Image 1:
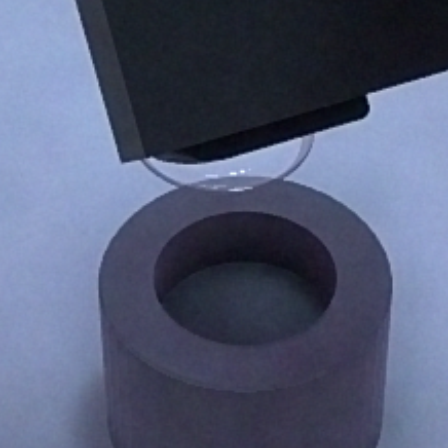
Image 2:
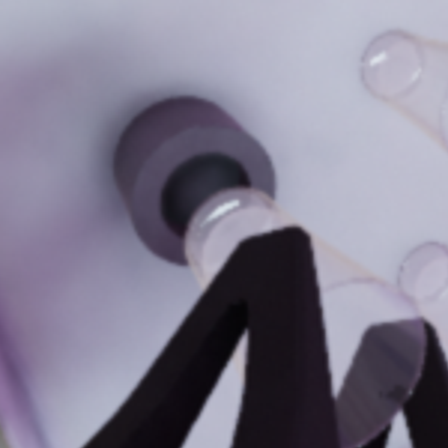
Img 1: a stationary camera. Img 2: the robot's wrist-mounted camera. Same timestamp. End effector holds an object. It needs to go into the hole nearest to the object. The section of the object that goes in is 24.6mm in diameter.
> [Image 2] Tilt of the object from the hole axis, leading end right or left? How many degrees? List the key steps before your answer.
Leading end at (231, 232)
50 mm back along its center line: (330, 355)
If it were straight, that would be at (320, 358)
The difference has a component of 10.6 px right
At about 5.41 px/mm, that's 10.6 / 5.41 = 2.0 mm
Its back end leans asin(2.0 / 50) = 2° that way, so its leading end points left
Final answer: left, 2 deg

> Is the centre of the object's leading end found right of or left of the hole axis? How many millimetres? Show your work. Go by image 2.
Leading end at (231, 232), hole at (206, 197)
Gap along the axis ≈ 26.9 mm
Pushed straight in, it lands at (200, 189)
Its miss has a component of 5.8 px left
Scale that way ≈ 3.64 px/mm
Offset = 5.8 / 3.64 = 1.6 mm
Final answer: left, 1.6 mm

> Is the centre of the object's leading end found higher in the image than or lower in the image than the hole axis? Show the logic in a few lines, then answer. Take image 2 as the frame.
Leading end at (231, 232), hole at (206, 197)
Gap along the axis ≈ 26.9 mm
Pushed straight in, it lands at (200, 189)
Its miss has a component of 9.3 px up in the image
Scale that way ≈ 3.47 px/mm
Offset = 9.3 / 3.47 = 2.7 mm
Final answer: higher
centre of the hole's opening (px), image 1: (244, 276)
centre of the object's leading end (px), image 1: (221, 137)
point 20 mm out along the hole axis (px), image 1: (245, 172)
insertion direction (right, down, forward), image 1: [0.03, 0.69, 0.72]
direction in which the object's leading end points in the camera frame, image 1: [0.02, 0.72, 0.70]
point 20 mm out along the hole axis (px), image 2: (229, 229)
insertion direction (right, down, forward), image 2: [-0.37, -0.20, 0.91]
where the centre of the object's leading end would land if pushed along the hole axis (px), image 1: (222, 279)
